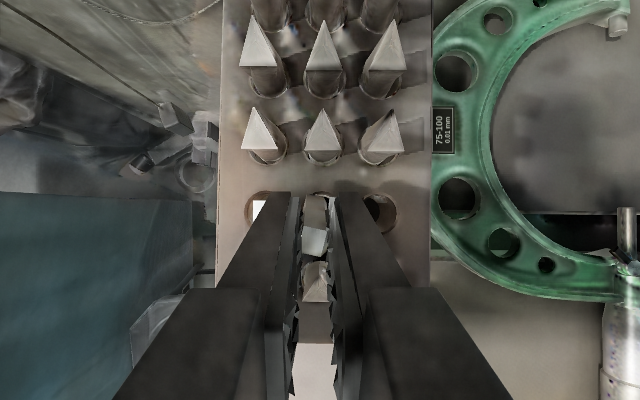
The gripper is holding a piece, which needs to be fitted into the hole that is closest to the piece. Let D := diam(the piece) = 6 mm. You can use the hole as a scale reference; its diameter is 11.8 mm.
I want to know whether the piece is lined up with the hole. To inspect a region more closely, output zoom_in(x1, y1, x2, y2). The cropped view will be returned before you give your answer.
zoom_in(270, 150, 380, 260)
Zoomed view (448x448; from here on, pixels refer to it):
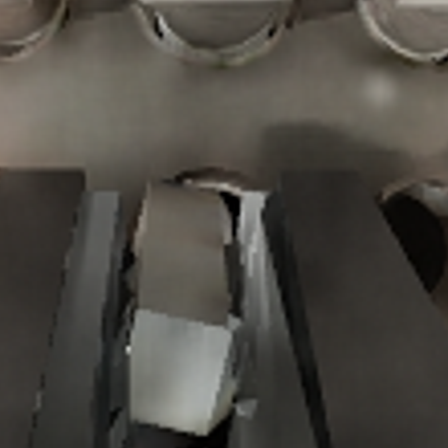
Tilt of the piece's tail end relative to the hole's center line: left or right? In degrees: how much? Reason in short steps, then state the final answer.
Leading end at [181, 224]
20 mm back along its center line: [181, 327]
If it were straight, that would be at [174, 221]
The difference has a component of 6.6 px right
At about 17.92 px/mm, that's 6.6 / 17.92 = 0.4 mm
Its tail end leans asin(0.4 / 20) = 1° that way, so its leading end points left
Final answer: 1° right
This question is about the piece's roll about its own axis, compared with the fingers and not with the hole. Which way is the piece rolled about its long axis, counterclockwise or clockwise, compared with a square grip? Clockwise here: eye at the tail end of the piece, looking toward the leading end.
clockwise
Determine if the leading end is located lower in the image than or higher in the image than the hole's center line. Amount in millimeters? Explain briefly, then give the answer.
Leading end at [181, 224], hole at [210, 256]
Gap along the axis ≈ 3.6 mm
Pushed straight in, it lands at [182, 225]
Its miss has a component of 31.5 px up in the image
Scale that way ≈ 13.48 px/mm
Offset = 31.5 / 13.48 = 2.3 mm
Final answer: 2.3 mm higher
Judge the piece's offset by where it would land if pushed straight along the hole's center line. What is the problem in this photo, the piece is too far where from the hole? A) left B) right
A
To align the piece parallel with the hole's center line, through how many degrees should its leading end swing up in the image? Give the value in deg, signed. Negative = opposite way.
-17
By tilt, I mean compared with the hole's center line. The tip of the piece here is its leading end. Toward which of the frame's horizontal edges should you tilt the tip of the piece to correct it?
Toward the bottom edge
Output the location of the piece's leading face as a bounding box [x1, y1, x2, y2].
[131, 175, 232, 272]
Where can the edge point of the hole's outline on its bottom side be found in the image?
[210, 338]
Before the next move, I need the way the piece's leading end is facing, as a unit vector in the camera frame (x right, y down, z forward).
[-0.02, -0.27, 0.96]
